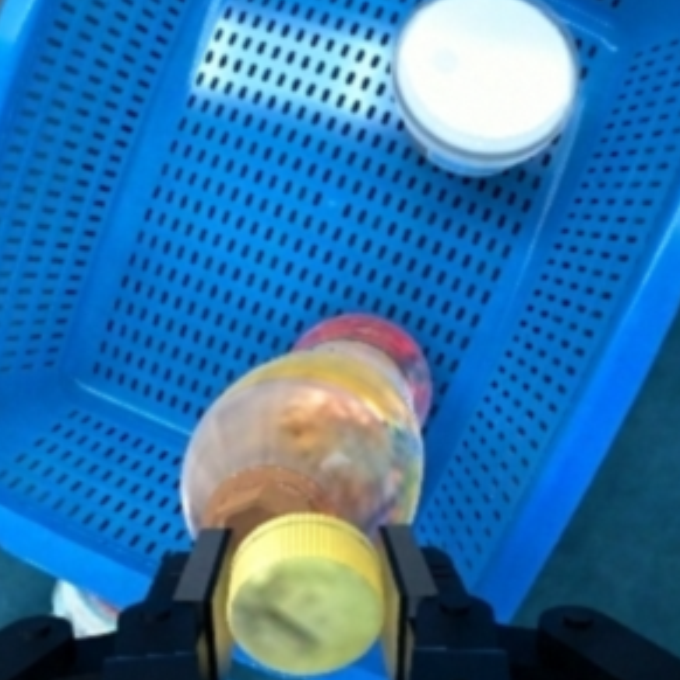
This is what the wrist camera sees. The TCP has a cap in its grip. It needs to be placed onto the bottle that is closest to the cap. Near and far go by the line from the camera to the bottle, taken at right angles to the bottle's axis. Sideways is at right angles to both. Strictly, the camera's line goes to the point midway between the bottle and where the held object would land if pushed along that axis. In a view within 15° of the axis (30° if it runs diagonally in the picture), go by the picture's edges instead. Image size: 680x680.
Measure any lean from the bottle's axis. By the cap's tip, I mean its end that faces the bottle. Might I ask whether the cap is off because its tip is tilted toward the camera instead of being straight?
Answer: Yes
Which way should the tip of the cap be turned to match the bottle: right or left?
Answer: Right
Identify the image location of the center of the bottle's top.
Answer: (258, 555)
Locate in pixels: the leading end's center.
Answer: (306, 577)
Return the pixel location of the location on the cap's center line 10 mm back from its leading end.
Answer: (306, 607)
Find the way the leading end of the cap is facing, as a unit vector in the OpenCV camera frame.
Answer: [-0.01, -0.50, 0.86]
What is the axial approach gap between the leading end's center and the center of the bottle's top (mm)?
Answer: 6 mm
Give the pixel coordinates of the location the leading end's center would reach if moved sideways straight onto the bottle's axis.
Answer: (252, 566)
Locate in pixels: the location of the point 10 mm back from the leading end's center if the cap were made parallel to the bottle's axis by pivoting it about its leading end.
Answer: (298, 599)
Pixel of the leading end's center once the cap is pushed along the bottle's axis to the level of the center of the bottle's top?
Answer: (310, 566)
